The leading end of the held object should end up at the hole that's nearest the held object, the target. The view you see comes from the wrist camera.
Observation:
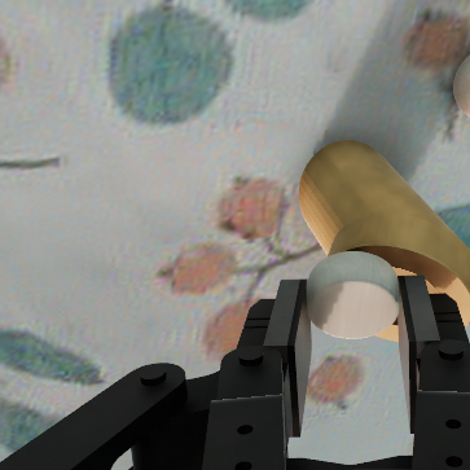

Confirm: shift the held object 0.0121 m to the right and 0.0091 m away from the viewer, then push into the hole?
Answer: No. Swing the held object's back end 14.8° to the left and 7.3° away from the viewer, pivoting on its leading end. Then make that move, and slide it straight in.
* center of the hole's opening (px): [395, 297]
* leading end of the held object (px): [352, 280]
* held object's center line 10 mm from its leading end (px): [353, 310]
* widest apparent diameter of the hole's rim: 95 px
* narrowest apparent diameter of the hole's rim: 56 px
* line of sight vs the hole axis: 53.8°
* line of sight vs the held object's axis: 47.4°
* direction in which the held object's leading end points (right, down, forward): [-0.01, -0.62, 0.78]
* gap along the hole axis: 0.0056 m
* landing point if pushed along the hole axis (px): [357, 264]
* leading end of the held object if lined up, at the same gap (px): [391, 314]
